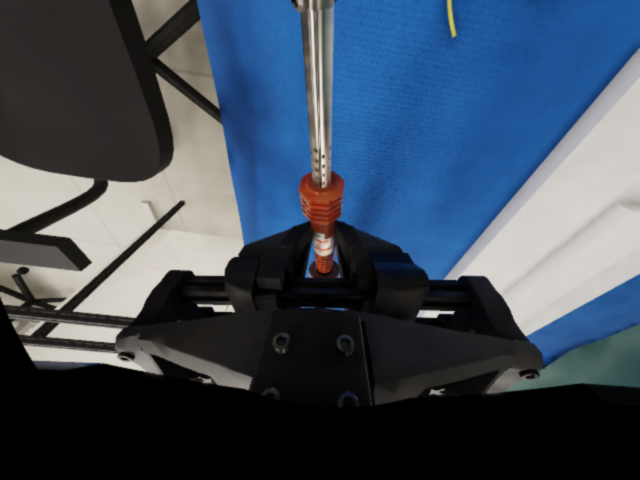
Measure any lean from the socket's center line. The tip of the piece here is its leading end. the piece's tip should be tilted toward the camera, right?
yes
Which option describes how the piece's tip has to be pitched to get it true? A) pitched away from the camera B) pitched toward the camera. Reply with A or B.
B
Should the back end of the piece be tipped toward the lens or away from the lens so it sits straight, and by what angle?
Away from the lens, 17°
